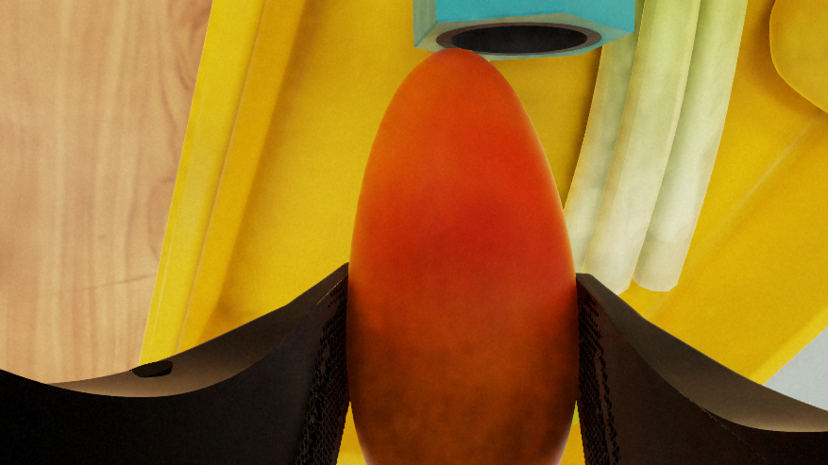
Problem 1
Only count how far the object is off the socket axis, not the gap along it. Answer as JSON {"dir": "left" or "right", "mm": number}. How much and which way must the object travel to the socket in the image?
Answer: {"dir": "right", "mm": 16.6}

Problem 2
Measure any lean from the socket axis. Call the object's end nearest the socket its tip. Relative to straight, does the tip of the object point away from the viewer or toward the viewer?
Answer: away

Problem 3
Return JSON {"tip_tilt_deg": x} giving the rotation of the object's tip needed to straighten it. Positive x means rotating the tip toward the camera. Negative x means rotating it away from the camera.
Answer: {"tip_tilt_deg": 17.5}

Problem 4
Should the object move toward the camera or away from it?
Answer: away

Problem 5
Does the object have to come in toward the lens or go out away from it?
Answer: out
